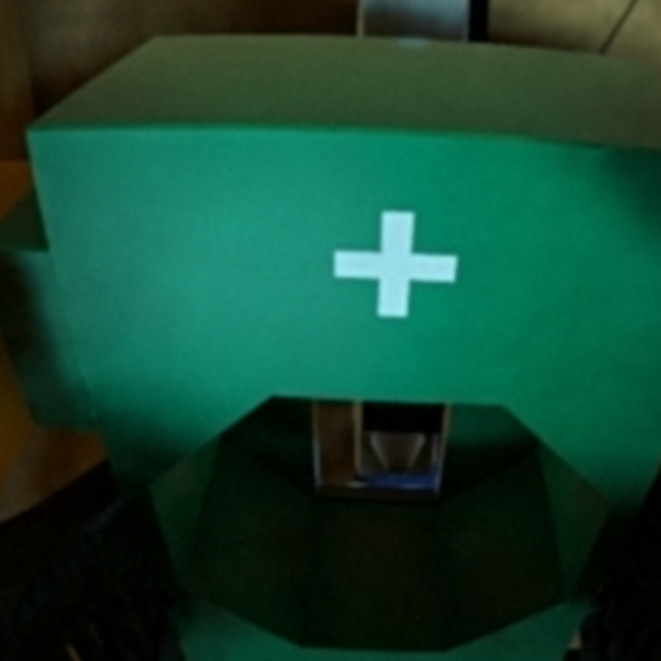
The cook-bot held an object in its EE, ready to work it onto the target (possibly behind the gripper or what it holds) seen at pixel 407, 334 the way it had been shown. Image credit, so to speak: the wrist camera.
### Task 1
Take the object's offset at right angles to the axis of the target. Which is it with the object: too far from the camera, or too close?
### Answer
Too far from the camera, 3.1 mm.

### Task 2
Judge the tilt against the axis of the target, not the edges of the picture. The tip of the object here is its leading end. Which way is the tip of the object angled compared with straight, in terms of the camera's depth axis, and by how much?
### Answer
Toward the camera, 4°

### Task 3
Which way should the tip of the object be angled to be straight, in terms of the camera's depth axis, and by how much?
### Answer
Away from the camera, 4°

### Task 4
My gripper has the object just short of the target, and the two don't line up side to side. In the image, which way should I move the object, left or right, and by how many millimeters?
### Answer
Right, 3.9 mm

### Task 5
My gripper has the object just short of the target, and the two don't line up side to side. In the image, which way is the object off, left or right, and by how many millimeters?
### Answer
Left, 3.9 mm
